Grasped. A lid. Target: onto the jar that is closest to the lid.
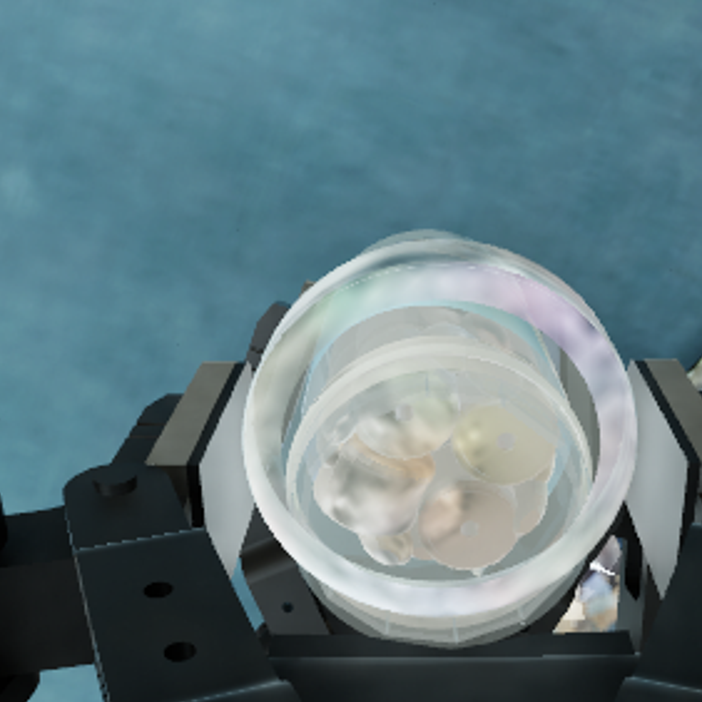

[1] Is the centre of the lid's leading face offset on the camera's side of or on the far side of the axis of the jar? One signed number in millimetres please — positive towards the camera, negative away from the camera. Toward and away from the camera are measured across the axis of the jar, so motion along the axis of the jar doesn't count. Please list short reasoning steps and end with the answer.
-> Leading end at [439, 422], jar at [447, 525]
Gap along the axis ≈ 11.7 mm
Pushed straight on, it lands at [437, 392]
Its miss has a component of 133.6 px towards the camera
Scale that way ≈ 5.5 px/mm
Offset = 133.6 / 5.5 = 24.3 mm
Answer: 24.3
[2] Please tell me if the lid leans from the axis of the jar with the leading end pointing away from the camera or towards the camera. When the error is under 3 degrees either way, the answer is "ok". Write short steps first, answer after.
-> If it were straight, the lid would be seen about 24° from end-on
It's seen about 24° from end-on
Its rear end leans 24 - 24 = 0°
Answer: ok
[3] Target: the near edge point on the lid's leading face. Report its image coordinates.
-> [426, 239]
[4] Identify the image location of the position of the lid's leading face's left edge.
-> [254, 434]
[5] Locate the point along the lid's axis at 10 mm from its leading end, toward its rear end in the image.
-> [441, 451]
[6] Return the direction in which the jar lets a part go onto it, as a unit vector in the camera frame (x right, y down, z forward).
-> [-0.02, -0.33, 0.95]
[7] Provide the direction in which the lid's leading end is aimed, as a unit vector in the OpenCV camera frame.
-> [-0.01, -0.32, 0.95]
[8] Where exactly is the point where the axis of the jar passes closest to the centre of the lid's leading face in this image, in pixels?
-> [449, 562]
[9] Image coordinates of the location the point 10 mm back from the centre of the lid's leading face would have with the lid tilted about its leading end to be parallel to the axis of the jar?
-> [442, 451]
